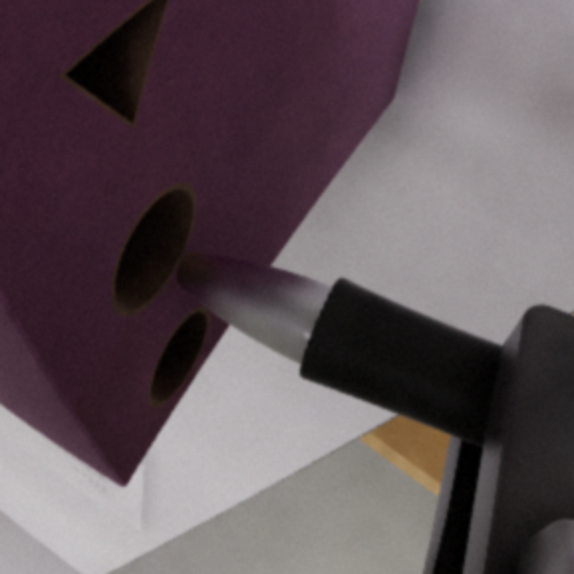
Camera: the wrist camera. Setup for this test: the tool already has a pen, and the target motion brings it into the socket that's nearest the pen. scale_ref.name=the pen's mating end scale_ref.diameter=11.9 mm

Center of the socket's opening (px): (155, 250)
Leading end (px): (182, 266)
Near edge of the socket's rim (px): (130, 236)
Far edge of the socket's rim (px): (176, 262)
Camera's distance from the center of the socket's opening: 7.9 cm
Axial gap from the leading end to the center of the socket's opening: 1.7 mm
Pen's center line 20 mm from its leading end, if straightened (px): (337, 350)
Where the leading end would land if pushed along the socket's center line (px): (170, 259)
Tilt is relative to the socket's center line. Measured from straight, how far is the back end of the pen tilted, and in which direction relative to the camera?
5°, away from the camera
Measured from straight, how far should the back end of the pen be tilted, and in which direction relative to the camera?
5°, toward the camera
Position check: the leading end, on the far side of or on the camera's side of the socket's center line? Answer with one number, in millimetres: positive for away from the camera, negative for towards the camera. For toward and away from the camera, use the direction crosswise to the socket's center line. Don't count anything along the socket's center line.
4.9
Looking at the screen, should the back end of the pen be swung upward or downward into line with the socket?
downward
